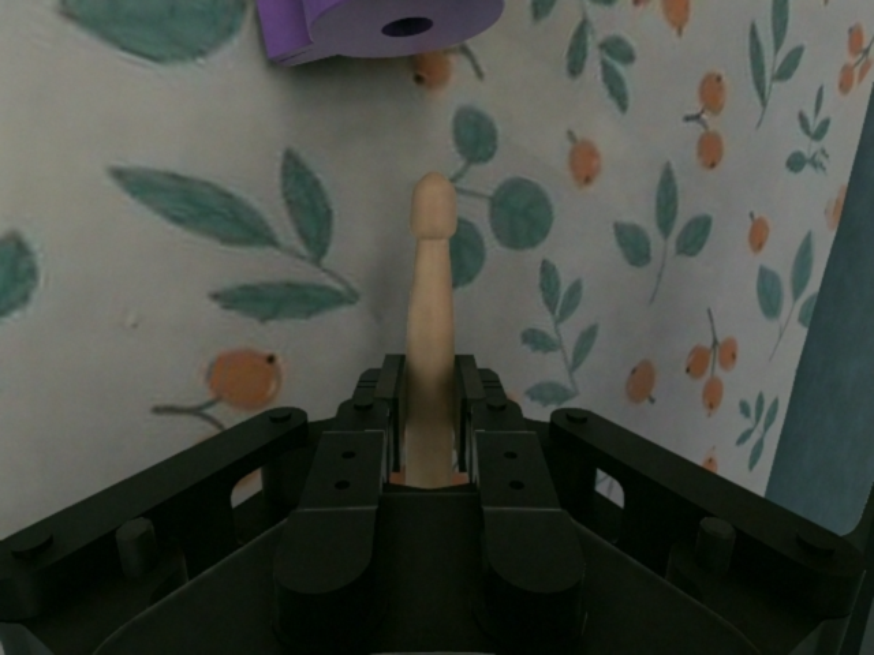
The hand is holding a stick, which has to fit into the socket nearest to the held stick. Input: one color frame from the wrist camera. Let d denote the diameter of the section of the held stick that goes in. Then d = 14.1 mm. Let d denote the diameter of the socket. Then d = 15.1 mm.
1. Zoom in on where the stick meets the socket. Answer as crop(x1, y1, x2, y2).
crop(140, 0, 570, 430)
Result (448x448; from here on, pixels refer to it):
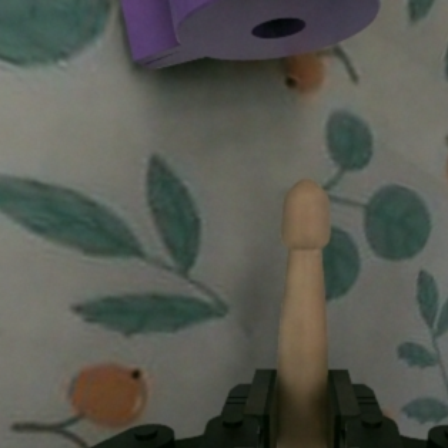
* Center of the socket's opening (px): (278, 28)
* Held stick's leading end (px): (306, 179)
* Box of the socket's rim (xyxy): [251, 17, 305, 38]
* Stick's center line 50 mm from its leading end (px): (305, 354)
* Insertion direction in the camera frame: [-0.14, -0.96, -0.26]
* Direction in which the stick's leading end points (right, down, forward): [0.01, -0.97, -0.26]
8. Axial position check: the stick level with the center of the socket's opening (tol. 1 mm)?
No
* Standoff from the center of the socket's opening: 40.4 mm
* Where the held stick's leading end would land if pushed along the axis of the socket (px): (284, 13)
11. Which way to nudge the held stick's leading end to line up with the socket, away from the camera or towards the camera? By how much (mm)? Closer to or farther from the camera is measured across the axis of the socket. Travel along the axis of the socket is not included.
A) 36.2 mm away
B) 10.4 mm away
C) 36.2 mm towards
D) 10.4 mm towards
B
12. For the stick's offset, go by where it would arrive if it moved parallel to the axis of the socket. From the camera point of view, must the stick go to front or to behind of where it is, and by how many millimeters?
To behind, 10.4 mm
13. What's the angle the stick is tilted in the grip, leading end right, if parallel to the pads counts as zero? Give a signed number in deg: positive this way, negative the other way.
0
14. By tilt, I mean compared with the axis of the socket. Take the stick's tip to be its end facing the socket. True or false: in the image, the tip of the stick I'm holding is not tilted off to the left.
True
